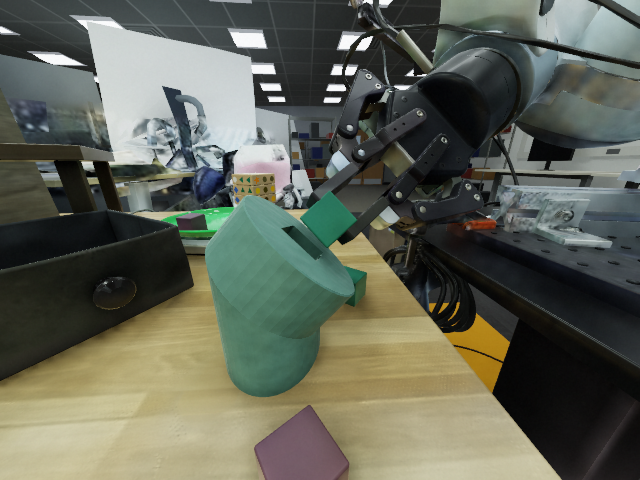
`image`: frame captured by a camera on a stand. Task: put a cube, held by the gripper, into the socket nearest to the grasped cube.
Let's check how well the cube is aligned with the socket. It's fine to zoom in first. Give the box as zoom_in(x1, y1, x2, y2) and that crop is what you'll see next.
zoom_in(250, 180, 360, 290)
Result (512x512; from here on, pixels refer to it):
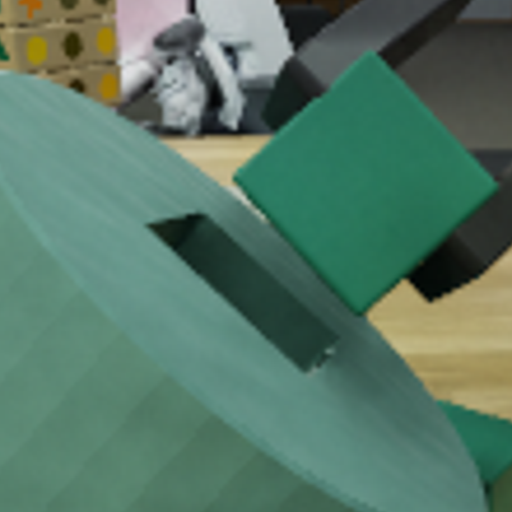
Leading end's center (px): x=297, y=252
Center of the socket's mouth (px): x=251, y=287
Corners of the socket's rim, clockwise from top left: x=143, y=223, x=203, y=211, x=340, y=338, x=310, y=379
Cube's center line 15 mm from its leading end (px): x=374, y=182
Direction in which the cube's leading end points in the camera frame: [-0.74, 0.67, -0.01]
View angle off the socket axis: 76 deg
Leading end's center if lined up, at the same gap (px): x=286, y=248
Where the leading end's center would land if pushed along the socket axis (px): x=263, y=290
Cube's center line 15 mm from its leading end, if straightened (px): x=367, y=174
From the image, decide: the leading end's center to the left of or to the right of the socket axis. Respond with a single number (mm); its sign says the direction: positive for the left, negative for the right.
-1.6
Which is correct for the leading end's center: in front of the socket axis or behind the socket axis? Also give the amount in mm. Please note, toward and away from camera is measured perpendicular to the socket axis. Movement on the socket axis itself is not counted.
Hard to tell from this view: probably between 6.0 mm in front and 5.0 mm behind. I'd look again from closer, or from another side.
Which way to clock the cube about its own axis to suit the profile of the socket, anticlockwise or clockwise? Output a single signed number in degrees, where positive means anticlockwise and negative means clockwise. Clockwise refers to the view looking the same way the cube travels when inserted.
1
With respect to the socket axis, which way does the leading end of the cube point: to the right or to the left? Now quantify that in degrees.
6 deg left
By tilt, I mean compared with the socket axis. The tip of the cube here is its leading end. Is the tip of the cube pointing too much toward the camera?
Yes
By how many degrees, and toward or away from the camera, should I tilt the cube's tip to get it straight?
11 degrees, away from the camera.
